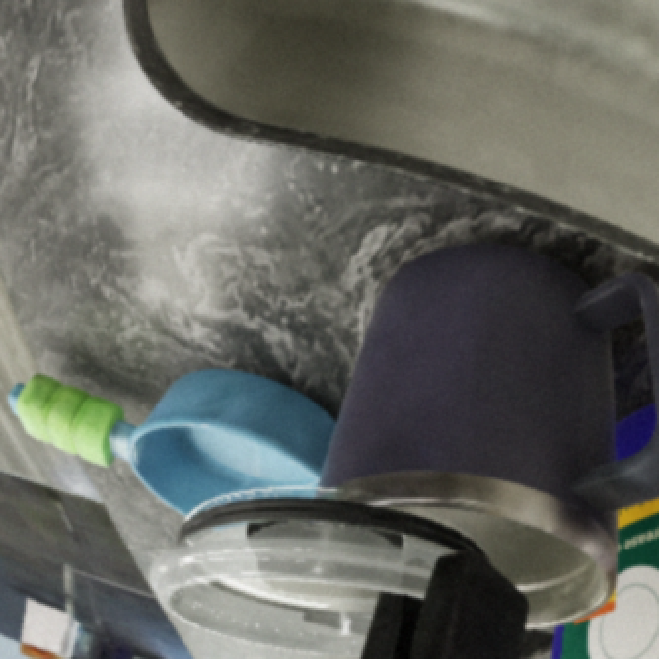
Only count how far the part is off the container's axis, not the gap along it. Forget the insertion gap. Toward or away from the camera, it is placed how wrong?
Too much toward the camera
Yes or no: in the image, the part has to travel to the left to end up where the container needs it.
No
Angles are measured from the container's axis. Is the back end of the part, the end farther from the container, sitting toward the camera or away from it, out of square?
Away from it
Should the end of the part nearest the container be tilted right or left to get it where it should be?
right
